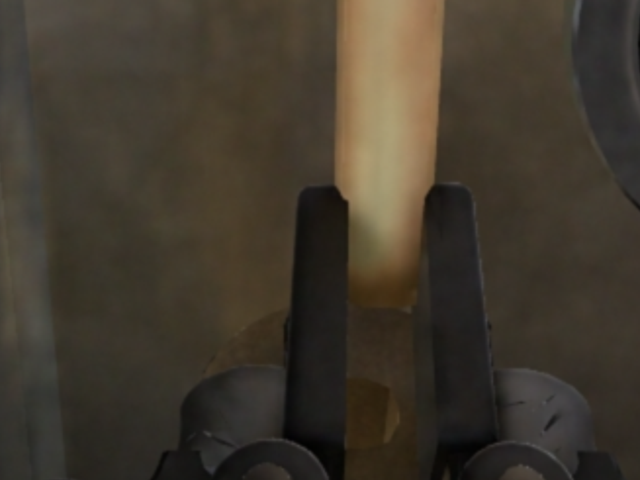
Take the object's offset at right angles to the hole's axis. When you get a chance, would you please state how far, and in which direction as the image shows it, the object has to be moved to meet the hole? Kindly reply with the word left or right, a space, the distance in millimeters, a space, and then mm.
left 3.7 mm
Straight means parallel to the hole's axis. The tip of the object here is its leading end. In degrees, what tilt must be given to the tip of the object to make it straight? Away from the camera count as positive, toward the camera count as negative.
+15°
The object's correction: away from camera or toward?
Toward the camera.
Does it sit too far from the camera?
Yes.
